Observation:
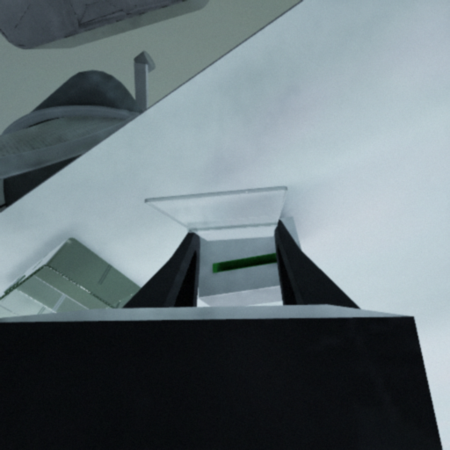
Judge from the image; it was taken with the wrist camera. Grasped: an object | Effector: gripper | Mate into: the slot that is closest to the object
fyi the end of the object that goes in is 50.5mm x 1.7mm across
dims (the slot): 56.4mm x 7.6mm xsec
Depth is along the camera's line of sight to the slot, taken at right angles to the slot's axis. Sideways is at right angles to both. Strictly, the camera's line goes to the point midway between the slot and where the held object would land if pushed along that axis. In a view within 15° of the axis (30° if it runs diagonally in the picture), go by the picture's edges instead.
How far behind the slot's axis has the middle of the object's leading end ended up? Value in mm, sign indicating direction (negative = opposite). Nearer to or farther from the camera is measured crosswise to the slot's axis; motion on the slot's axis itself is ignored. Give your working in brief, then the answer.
Leading end at (239, 237), slot at (249, 262)
Gap along the axis ≈ 25.0 mm
Pushed straight in, it lands at (246, 250)
Its miss has a component of 11.9 px away from the viewer
Scale that way ≈ 1.1 px/mm
Offset = 11.9 / 1.1 = 10.8 mm
=> +10.8
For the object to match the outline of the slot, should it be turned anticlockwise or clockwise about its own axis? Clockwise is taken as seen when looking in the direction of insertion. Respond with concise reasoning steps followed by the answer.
Across its leading end, its midline runs from (208, 239) to (272, 235)
Matched to the slot, that would run from (208, 242) to (272, 232)
So it's rolled about 5° clockwise
=> anticlockwise
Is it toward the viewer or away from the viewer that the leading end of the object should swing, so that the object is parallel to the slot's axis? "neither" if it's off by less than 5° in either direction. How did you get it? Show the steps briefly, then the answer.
If it were straight, the object would be seen about 29° from end-on
It's seen about 9° from end-on
Its tail end leans 29 - 9 = 20° toward the viewer, so its leading end points away from the viewer
=> toward
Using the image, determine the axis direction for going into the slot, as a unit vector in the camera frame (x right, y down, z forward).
[0.26, 0.48, 0.84]
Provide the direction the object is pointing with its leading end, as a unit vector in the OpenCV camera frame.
[0.15, 0.19, 0.97]
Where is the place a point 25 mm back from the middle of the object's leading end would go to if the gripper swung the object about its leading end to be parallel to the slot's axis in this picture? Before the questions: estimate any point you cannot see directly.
(232, 221)
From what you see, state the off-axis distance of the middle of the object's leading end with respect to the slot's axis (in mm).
11.0
